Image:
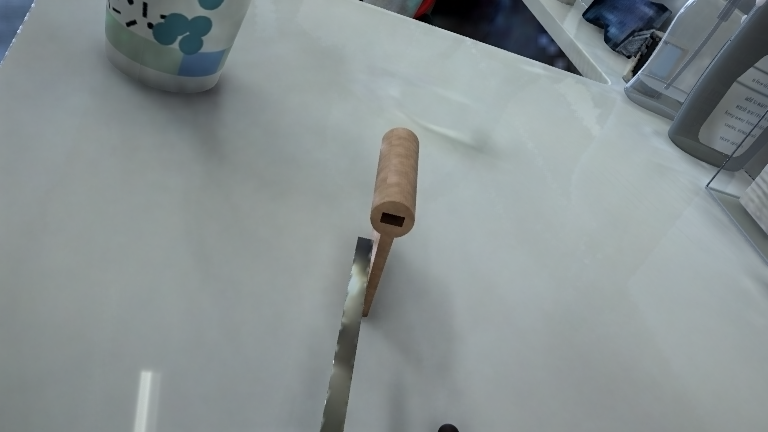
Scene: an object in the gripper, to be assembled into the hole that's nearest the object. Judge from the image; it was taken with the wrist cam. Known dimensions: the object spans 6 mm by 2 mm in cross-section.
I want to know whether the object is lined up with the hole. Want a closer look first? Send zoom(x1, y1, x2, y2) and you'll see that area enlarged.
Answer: zoom(300, 190, 420, 310)
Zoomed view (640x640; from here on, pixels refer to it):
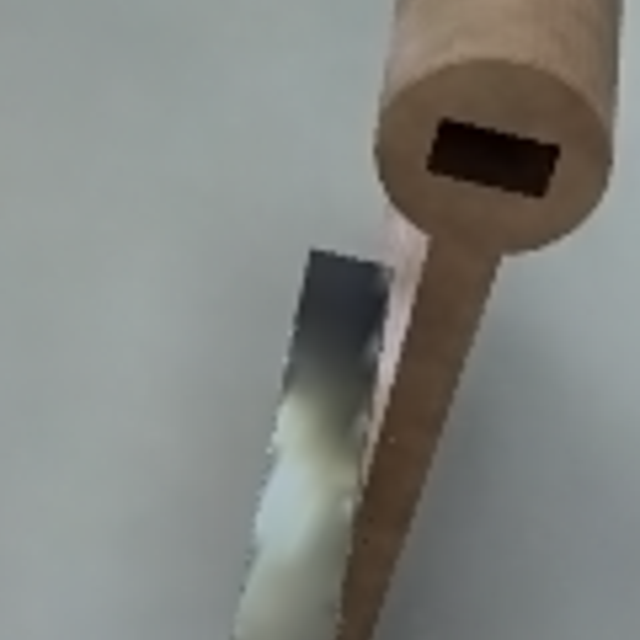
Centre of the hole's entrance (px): (492, 159)
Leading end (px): (349, 269)
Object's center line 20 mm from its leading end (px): (319, 440)
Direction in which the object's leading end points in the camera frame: [0.08, -0.52, 0.85]
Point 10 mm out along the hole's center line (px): (484, 241)
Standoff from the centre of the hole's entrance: 0.009 m
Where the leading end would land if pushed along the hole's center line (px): (360, 195)
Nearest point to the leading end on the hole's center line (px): (485, 232)

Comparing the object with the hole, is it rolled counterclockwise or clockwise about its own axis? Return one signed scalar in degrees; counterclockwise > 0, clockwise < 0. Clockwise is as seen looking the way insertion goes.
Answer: +1

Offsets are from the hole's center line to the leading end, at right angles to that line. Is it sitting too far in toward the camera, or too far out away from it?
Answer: Too far out away from it

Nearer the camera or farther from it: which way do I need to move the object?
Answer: Nearer the camera.

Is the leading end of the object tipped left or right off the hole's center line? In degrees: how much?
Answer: 1° right

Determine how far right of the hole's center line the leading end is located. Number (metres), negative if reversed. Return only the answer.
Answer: -0.009
